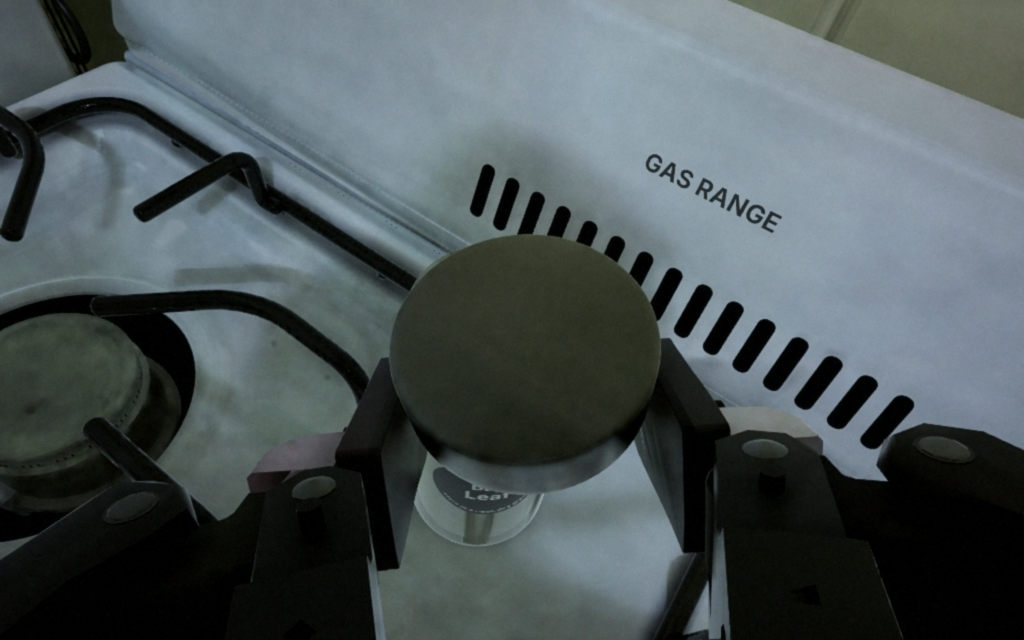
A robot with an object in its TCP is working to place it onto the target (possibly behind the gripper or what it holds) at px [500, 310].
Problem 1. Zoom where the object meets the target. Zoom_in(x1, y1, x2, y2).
zoom_in(280, 70, 850, 640)
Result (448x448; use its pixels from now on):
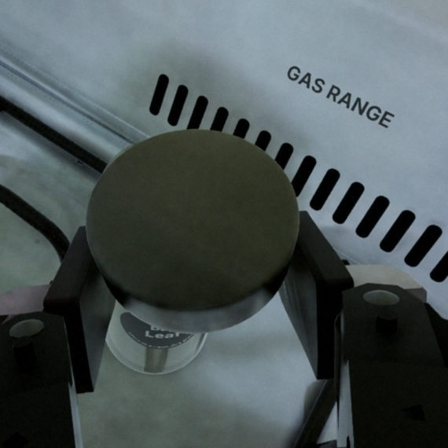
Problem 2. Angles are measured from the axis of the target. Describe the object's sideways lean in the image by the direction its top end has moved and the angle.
Left, 8.6°
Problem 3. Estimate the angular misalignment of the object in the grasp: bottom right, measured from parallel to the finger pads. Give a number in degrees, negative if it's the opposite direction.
0.7
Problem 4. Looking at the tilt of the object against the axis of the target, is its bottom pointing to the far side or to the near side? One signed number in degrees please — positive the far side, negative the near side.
4.2
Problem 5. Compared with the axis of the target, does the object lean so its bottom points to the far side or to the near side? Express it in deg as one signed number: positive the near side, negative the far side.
-4.2
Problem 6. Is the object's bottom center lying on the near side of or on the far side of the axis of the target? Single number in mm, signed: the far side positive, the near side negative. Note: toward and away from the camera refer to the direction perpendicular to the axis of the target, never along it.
-17.8
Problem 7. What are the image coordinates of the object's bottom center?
x=193, y=240
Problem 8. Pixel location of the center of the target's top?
x=172, y=188
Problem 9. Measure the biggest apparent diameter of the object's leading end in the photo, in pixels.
193 px
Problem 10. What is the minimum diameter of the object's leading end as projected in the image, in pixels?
169 px
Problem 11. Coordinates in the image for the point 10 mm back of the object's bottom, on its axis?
x=191, y=217
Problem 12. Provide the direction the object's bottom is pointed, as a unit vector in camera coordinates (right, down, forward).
[0.06, 0.56, 0.83]
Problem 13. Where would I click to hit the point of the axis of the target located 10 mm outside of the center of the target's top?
x=176, y=163
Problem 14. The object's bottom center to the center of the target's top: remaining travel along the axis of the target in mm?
5.3 mm
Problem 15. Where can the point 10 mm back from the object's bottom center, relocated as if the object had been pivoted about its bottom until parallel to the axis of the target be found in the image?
x=199, y=215
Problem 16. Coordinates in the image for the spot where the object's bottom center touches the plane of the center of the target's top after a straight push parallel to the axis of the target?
x=191, y=252
